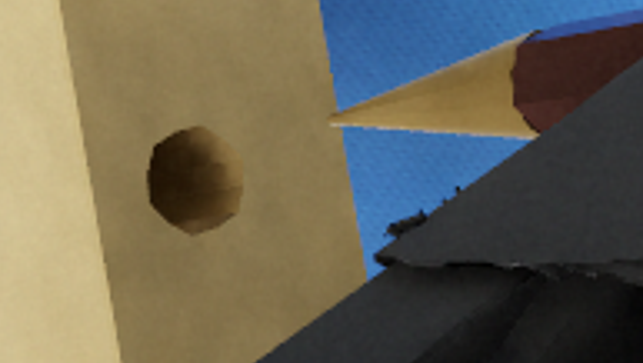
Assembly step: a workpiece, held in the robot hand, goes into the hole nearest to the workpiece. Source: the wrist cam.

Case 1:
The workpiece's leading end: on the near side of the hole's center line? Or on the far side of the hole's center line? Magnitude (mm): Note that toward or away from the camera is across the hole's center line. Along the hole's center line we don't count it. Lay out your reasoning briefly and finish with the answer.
Leading end at (330, 120), hole at (196, 180)
Gap along the axis ≈ 17.9 mm
Pushed straight in, it lands at (172, 153)
Its miss has a component of 18.1 px to the near side
Scale that way ≈ 12.58 px/mm
Offset = 18.1 / 12.58 = 1.4 mm
Answer: Near side, 1.4 mm

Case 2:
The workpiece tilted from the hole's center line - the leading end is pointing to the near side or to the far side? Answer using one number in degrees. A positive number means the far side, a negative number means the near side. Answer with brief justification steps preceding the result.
Leading end at (330, 120)
20 mm back along its center line: (552, 83)
If it were straight, that would be at (545, 74)
The difference has a component of 4.7 px to the far side
At about 12.03 px/mm, that's 4.7 / 12.03 = 0.4 mm
Its back end leans asin(0.4 / 20) = 1° that way, so its leading end points to the near side
Answer: -1
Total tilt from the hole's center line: 2°
